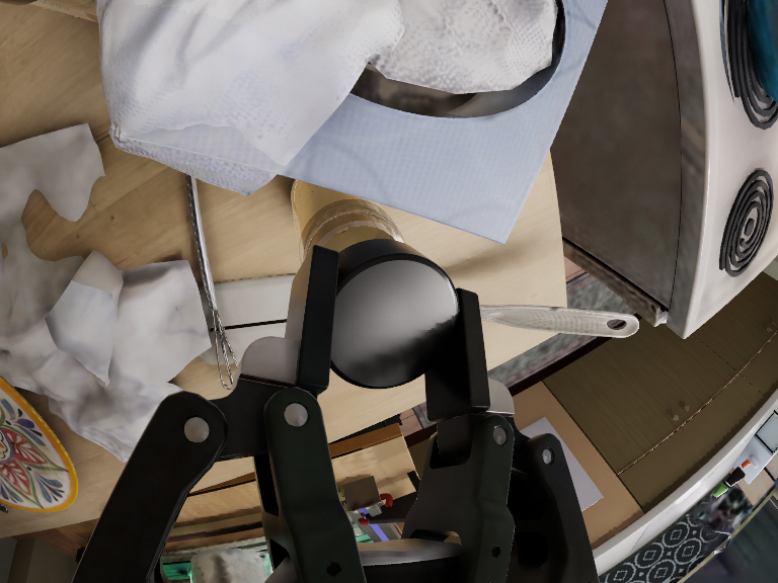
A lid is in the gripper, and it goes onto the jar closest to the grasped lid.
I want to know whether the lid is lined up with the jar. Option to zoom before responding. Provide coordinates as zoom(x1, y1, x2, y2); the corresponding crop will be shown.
zoom(260, 170, 530, 440)
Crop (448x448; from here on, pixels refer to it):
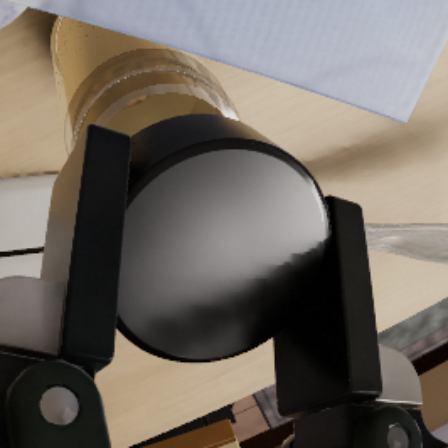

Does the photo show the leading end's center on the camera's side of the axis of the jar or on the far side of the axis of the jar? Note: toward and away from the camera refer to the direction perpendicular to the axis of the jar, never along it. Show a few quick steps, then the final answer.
Leading end at (191, 223), jar at (165, 165)
Gap along the axis ≈ 21.4 mm
Pushed straight on, it lands at (167, 172)
Its miss has a component of 7.1 px away from the camera
Scale that way ≈ 4.15 px/mm
Offset = 7.1 / 4.15 = 1.7 mm
=> Far side

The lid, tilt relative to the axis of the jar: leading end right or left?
Left

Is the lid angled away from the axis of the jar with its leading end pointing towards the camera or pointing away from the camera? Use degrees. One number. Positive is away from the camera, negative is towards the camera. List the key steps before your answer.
If it were straight, the lid would be seen about 34° from end-on
It's seen about 29° from end-on
Its back end leans 34 - 29 = 5° towards the camera, so its leading end points away from the camera
=> 5
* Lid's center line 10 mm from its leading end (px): (209, 246)
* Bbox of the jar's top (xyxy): [79, 83, 247, 238]
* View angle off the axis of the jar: 28°
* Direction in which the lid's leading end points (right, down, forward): [-0.34, -0.35, 0.87]
